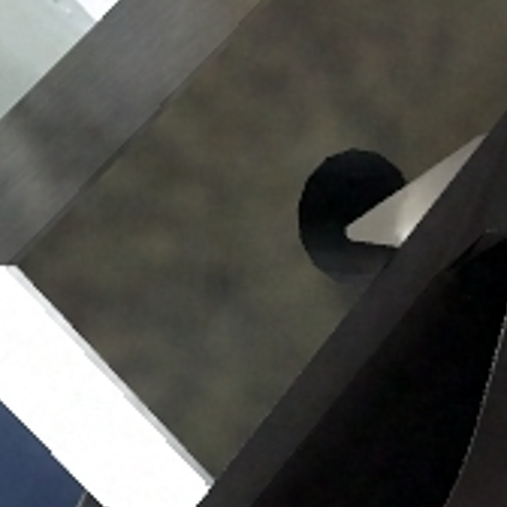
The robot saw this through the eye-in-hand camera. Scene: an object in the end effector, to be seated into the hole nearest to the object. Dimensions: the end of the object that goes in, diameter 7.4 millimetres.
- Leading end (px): (353, 232)

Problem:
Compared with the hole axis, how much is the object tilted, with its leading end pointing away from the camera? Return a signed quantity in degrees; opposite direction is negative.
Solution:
5

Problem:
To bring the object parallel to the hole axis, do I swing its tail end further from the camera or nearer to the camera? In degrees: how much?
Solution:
5 degrees further

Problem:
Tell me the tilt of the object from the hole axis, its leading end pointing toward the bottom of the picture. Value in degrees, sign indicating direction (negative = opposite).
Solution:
6

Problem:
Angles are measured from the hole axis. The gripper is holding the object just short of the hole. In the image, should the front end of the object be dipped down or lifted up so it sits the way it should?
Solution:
up

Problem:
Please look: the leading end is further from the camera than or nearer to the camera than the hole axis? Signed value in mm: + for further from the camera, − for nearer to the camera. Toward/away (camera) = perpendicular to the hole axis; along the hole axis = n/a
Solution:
-2

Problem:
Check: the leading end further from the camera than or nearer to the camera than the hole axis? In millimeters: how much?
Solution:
2 mm nearer
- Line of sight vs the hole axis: 30 degrees
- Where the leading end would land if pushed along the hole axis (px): (330, 231)
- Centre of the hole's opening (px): (357, 217)
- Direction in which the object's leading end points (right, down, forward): [-0.36, 0.06, 0.93]
